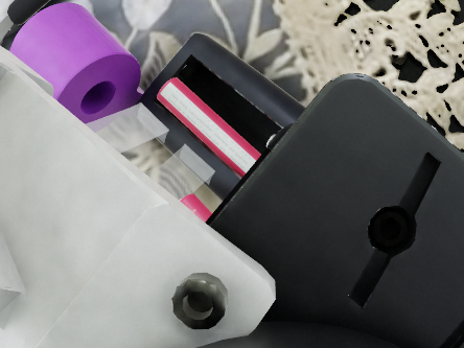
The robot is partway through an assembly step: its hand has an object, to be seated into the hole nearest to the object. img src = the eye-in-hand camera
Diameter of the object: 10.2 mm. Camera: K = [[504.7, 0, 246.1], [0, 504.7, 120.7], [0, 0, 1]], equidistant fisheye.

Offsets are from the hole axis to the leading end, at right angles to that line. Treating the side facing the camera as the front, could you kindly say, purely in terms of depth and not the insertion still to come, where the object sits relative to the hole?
Behind it

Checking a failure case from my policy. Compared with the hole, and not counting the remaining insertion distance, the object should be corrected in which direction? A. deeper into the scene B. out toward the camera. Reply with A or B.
B

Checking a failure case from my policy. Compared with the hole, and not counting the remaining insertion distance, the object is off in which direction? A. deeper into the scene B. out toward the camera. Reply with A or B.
A
